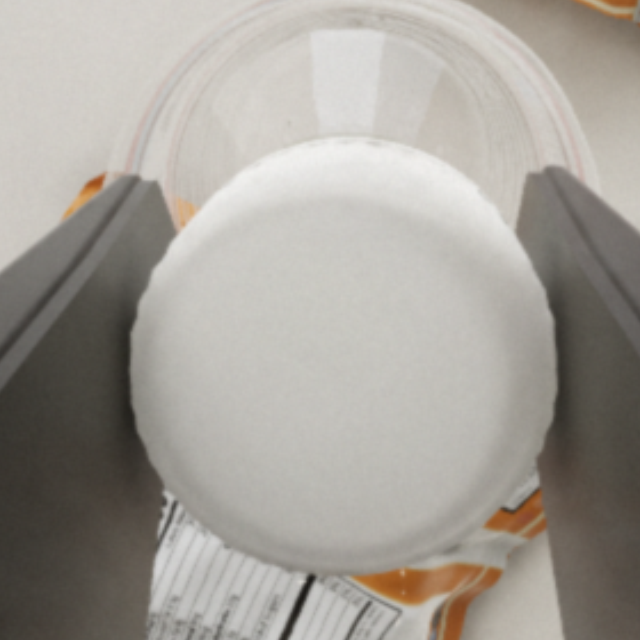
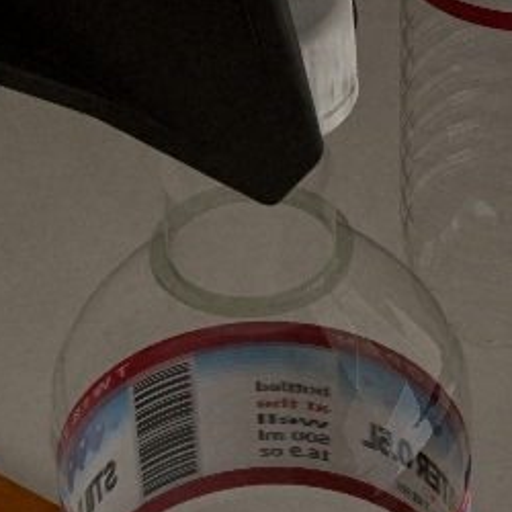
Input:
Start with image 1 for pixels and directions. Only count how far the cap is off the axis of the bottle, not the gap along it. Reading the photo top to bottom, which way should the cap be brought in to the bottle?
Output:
Toward the bottom
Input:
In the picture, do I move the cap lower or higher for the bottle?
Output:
Move it lower in the picture.
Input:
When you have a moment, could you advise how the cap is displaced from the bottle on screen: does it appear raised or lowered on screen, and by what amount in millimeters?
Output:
Raised, 1.6 mm
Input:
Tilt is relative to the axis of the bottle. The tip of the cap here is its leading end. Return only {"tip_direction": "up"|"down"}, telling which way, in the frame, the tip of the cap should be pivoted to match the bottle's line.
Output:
{"tip_direction": "down"}
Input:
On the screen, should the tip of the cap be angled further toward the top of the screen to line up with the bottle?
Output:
No
